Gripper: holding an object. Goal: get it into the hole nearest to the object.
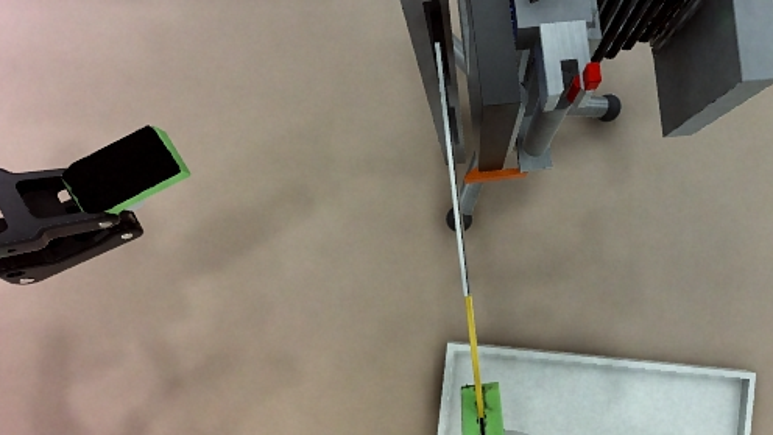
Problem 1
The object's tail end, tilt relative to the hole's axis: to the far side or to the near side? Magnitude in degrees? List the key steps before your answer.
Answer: If it were straight, the object would be seen about 62° from end-on
It's seen about 61° from end-on
Its tail end leans 62 - 61 = 1° to the near side, so its leading end points to the far side
=> near side, 1 deg
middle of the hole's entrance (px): [439, 51]
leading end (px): [444, 83]
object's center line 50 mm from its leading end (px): [457, 203]
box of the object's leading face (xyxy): [434, 42, 450, 113]
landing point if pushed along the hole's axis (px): [439, 48]
